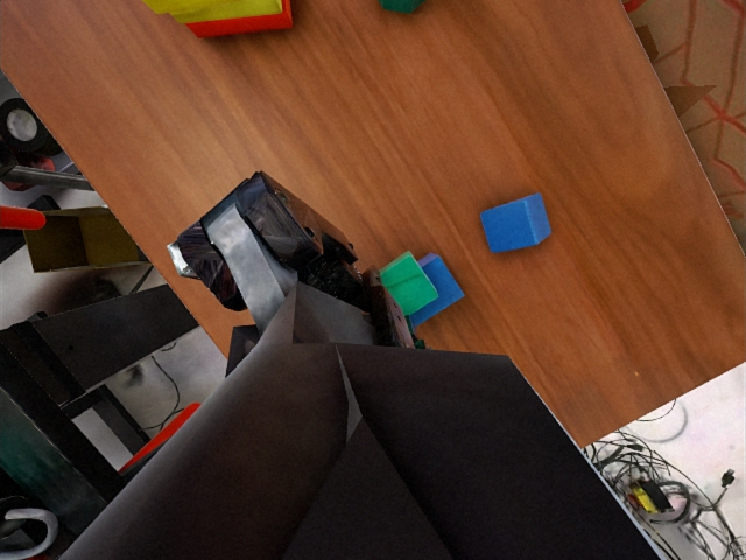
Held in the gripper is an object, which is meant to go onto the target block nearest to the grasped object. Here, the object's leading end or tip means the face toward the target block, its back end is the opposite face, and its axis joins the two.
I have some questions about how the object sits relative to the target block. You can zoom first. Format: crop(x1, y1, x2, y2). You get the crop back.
crop(260, 140, 550, 430)
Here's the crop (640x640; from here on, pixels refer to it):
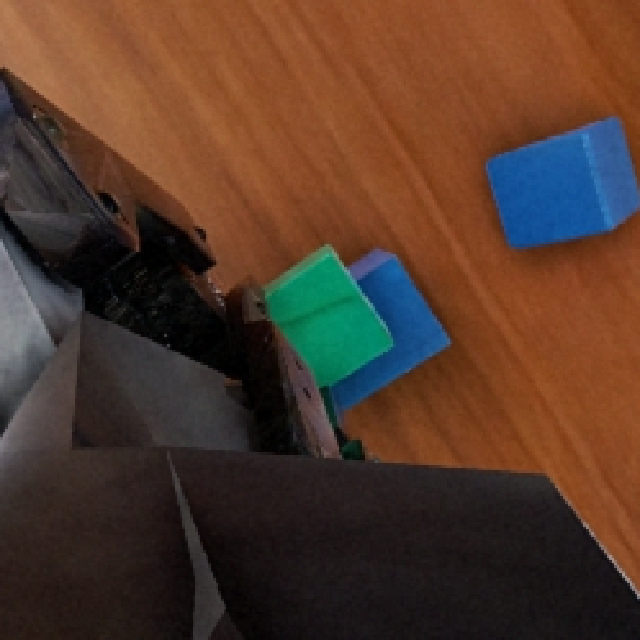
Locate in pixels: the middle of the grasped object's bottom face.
[263, 348]
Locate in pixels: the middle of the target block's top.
[330, 359]
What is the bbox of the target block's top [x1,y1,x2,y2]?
[209, 253, 453, 460]
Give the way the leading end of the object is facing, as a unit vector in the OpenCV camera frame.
[0.05, -0.27, 0.96]
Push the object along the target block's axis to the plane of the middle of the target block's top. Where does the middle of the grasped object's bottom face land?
[263, 345]
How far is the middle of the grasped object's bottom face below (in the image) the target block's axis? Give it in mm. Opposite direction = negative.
-3.9
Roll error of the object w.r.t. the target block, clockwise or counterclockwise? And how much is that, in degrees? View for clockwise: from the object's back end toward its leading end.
counterclockwise, 1°
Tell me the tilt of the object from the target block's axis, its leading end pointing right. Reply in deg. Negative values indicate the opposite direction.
1
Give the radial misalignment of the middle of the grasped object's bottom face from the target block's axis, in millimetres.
18.7 mm
